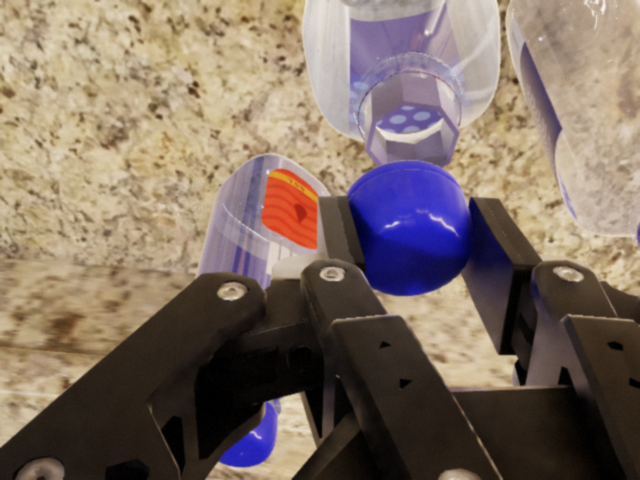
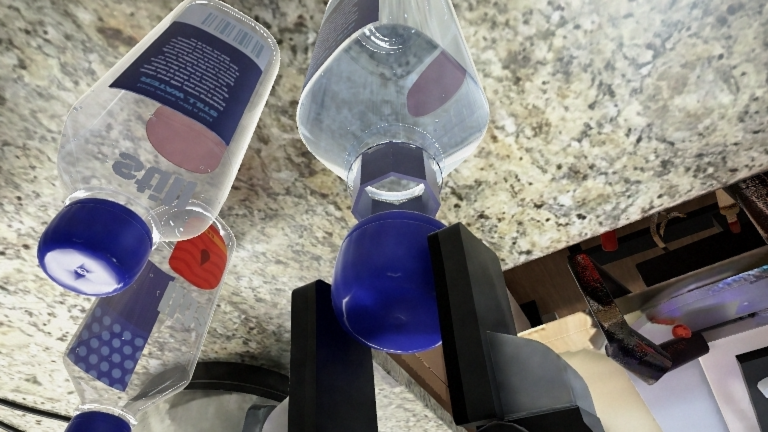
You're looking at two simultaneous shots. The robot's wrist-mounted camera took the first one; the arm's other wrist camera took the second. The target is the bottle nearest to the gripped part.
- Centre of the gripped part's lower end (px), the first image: (401, 204)
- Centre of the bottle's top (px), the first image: (411, 142)
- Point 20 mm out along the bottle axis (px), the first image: (416, 185)
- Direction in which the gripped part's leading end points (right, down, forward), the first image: [-0.04, -0.71, 0.70]
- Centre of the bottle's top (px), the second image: (395, 208)
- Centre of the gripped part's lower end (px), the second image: (403, 255)
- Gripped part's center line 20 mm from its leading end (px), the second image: (396, 319)
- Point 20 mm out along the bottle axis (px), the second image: (397, 256)
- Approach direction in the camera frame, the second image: [0.00, -0.64, 0.76]
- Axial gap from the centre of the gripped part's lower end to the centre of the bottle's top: 24 mm
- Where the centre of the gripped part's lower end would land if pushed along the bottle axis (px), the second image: (400, 196)
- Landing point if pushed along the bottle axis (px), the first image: (397, 151)
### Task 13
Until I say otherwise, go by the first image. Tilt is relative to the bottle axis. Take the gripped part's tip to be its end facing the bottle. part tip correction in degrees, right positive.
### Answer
4
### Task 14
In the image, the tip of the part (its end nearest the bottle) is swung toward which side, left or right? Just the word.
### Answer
left
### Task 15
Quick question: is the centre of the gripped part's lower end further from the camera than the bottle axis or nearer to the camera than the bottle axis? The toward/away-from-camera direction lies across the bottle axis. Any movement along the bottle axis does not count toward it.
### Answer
Further
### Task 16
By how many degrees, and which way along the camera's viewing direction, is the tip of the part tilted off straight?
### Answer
5° toward the camera
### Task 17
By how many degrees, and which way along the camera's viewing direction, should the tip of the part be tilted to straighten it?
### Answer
5° away from the camera
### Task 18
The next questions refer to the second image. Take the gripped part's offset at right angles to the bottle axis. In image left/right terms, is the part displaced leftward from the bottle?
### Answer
No
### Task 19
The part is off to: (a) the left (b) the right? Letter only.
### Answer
b
